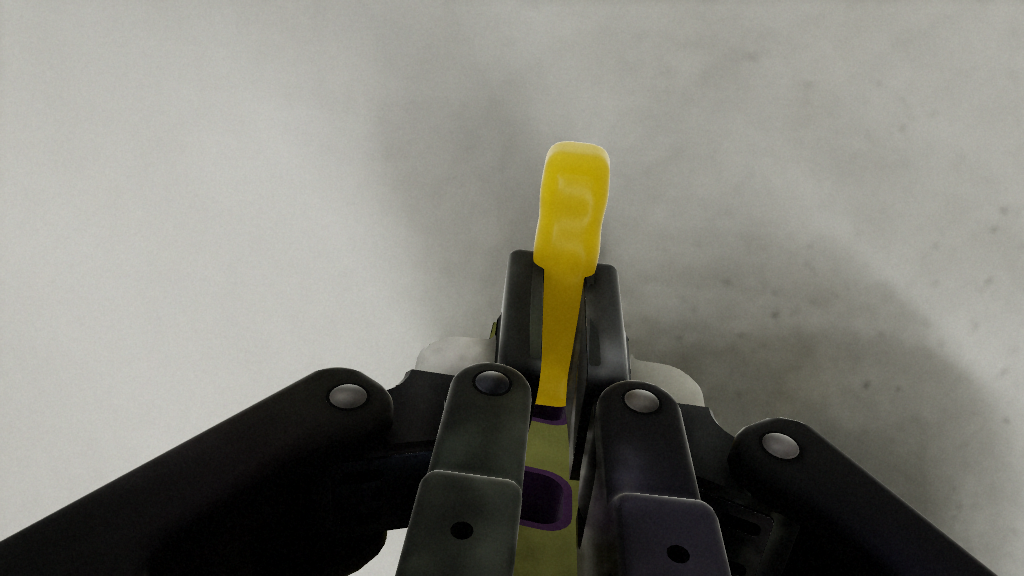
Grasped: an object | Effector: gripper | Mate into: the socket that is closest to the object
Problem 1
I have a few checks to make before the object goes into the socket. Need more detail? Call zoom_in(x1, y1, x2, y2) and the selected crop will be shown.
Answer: zoom_in(320, 146, 750, 576)
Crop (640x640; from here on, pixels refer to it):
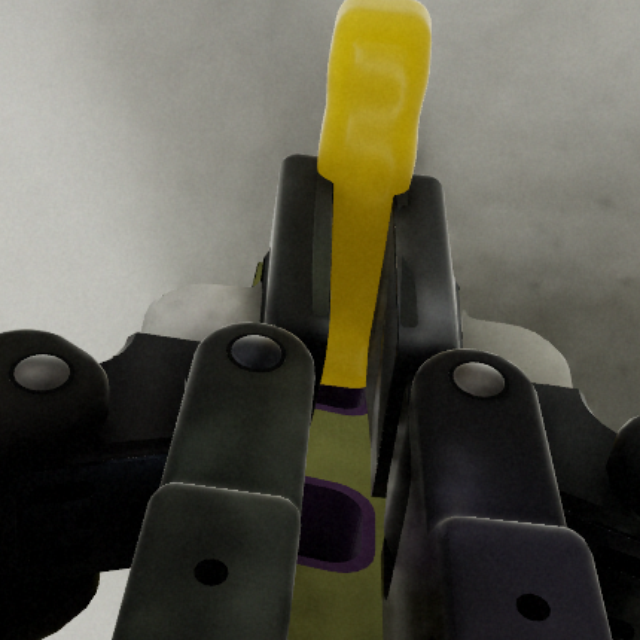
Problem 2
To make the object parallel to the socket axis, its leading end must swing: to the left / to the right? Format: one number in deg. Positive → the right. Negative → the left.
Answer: -5
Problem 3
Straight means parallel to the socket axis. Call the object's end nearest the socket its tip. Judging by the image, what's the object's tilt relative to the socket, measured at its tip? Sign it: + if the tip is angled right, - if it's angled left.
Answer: 5°
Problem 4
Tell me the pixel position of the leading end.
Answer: (337, 370)
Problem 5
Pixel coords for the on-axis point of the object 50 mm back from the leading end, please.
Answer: (382, 26)
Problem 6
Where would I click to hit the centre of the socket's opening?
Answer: (301, 517)
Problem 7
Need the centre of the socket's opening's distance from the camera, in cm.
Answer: 17.7 cm
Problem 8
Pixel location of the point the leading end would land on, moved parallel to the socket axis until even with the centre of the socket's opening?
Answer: (303, 503)
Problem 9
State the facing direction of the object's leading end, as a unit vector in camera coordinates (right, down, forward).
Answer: [-0.08, 0.86, 0.50]
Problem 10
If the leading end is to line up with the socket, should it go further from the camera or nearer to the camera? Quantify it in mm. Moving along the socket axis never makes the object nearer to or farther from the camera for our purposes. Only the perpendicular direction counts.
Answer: Nearer, 3.4 mm
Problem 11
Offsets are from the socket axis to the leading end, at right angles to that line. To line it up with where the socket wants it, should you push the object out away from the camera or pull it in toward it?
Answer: Pull in
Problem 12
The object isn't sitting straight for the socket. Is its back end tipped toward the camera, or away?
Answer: Toward
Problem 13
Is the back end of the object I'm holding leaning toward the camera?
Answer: Yes.
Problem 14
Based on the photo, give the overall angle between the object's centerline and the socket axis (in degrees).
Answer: 11°
